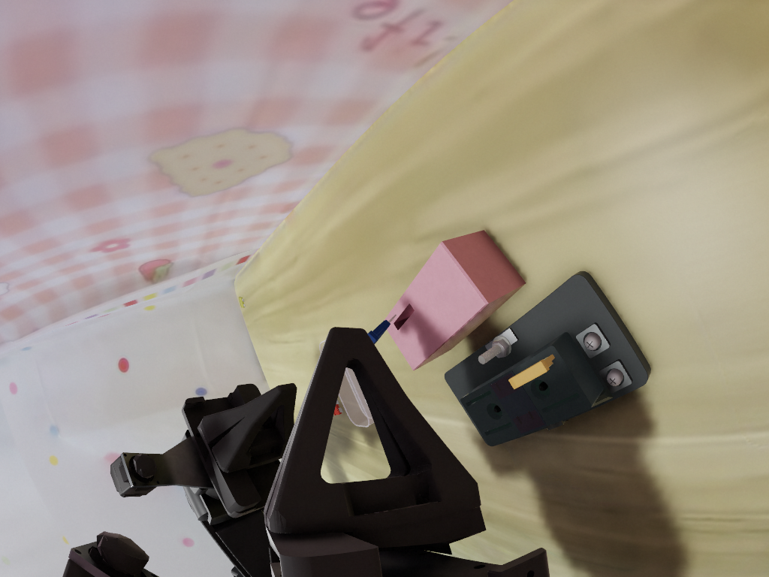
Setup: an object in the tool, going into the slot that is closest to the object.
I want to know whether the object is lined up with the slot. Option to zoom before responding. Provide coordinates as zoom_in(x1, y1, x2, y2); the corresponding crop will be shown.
zoom_in(350, 260, 450, 360)
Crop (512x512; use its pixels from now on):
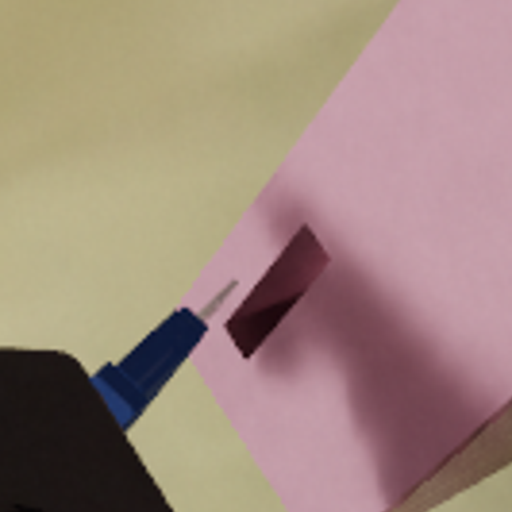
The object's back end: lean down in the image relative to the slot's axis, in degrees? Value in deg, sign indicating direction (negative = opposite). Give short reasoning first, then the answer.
Leading end at (206, 319)
10 mm back along its center line: (137, 385)
If it were straight, that would be at (115, 357)
The difference has a component of 33.9 px down in the image
At about 11.93 px/mm, that's 33.9 / 11.93 = 2.8 mm
Its back end leans asin(2.8 / 10) = 16° that way, so its leading end points up in the image
Answer: +16
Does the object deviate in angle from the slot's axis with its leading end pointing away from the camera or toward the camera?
Away
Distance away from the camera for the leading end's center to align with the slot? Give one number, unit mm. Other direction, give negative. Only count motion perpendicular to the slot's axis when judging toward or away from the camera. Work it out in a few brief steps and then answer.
Leading end at (206, 319), slot at (274, 294)
Gap along the axis ≈ 8.1 mm
Pushed straight in, it lands at (275, 289)
Its miss has a component of 3.1 px toward the camera
Scale that way ≈ 6.56 px/mm
Offset = 3.1 / 6.56 = 0.5 mm
Answer: +0.5
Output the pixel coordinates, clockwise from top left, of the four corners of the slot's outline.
(305, 221), (331, 260), (246, 361), (223, 325)
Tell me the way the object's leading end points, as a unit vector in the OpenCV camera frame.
[0.59, -0.50, 0.63]
